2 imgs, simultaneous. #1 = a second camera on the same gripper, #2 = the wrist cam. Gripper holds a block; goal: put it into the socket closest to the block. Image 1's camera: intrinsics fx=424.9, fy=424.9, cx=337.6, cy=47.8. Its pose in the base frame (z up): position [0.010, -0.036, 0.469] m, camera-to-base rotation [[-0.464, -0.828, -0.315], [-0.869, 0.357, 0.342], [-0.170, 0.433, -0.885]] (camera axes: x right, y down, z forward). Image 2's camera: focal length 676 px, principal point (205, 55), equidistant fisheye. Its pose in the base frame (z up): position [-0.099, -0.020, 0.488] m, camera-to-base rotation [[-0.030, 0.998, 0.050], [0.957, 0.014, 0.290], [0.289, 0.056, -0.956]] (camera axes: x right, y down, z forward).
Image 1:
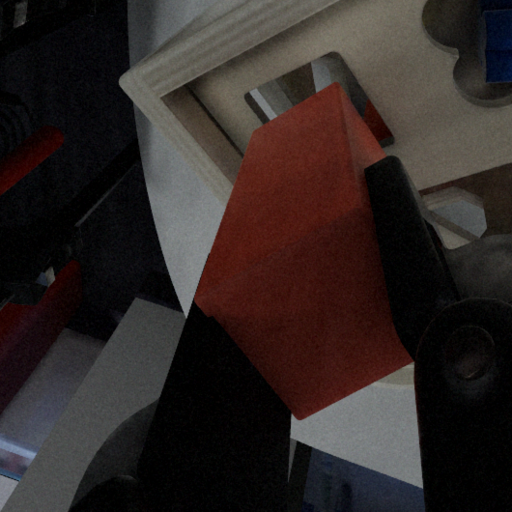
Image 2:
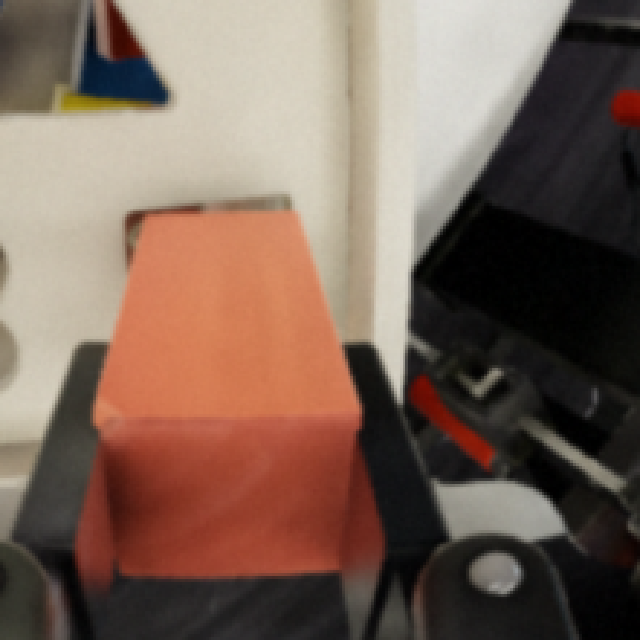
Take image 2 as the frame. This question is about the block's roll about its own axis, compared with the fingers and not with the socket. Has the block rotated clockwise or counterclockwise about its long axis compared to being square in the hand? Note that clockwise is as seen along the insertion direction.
Counterclockwise
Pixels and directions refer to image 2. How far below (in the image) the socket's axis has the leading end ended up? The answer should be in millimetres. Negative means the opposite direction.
-4.1
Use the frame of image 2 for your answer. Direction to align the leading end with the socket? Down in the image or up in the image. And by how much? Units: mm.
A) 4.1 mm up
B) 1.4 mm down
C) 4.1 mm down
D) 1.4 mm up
C
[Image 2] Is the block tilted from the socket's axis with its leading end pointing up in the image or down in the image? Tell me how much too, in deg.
5° up
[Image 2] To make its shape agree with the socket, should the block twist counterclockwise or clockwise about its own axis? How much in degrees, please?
1° clockwise
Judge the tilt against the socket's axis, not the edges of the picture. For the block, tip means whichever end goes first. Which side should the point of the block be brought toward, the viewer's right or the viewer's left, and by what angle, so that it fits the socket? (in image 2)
The viewer's left, 17°
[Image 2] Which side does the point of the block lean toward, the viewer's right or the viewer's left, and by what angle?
The viewer's right, 17°
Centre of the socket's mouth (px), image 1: (318, 118)
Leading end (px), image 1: (321, 145)
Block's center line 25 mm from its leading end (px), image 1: (322, 193)
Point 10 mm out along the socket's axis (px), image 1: (311, 139)
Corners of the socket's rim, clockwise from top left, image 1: (241, 95), (336, 48), (397, 142), (303, 177)
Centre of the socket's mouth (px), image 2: (213, 284)
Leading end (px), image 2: (223, 279)
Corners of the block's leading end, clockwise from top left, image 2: (143, 212), (299, 206), (297, 338), (154, 343)
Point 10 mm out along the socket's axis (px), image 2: (229, 303)
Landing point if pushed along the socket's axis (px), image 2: (211, 265)
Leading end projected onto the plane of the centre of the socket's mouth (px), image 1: (326, 128)
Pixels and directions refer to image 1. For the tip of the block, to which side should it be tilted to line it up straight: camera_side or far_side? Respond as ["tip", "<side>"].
["tip", "camera_side"]
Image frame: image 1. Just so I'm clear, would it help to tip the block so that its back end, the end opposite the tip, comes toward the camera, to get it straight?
No
